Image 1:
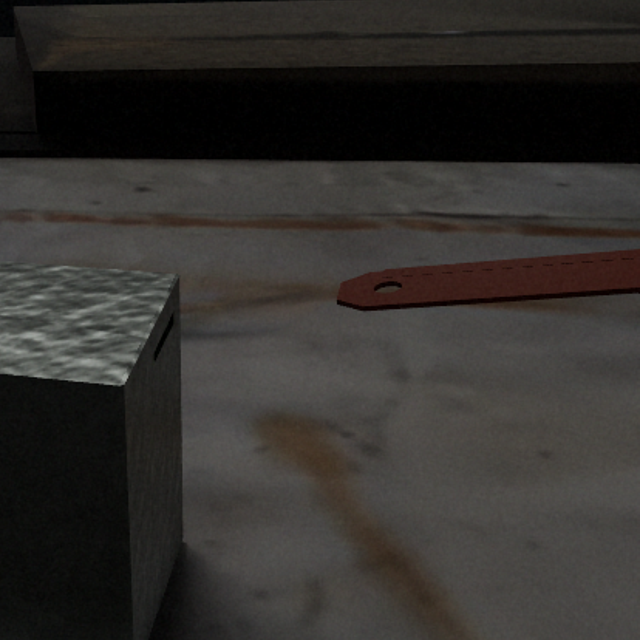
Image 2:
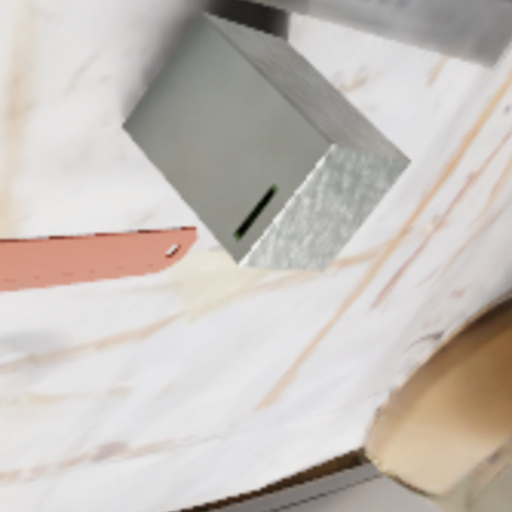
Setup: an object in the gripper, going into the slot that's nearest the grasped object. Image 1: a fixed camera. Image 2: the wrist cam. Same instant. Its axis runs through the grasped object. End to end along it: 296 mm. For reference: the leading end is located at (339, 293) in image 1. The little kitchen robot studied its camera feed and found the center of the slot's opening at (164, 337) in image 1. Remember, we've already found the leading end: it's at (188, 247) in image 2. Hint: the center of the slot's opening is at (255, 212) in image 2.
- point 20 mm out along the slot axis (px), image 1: (297, 349)
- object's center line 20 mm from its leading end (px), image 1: (483, 282)
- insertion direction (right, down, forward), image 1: [-0.95, -0.08, 0.30]
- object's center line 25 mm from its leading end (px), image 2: (124, 254)
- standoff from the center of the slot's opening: 25.0 mm
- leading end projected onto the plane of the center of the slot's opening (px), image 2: (255, 253)
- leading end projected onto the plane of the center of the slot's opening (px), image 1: (172, 281)
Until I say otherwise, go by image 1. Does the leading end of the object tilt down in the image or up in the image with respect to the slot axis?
down
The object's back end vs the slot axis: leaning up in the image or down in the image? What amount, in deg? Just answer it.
8° up
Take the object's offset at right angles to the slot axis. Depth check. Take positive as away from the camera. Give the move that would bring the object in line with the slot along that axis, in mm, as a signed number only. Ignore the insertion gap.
-2.8
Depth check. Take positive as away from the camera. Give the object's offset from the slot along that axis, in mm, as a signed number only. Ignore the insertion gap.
+2.8
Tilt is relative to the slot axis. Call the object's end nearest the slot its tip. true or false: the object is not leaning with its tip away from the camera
false
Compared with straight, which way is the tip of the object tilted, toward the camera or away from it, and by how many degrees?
Away from the camera, 6°
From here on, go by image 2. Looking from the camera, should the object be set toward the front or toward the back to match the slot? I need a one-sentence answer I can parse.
It should be set toward the back.
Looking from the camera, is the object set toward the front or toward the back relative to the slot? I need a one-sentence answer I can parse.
It is set toward the front.
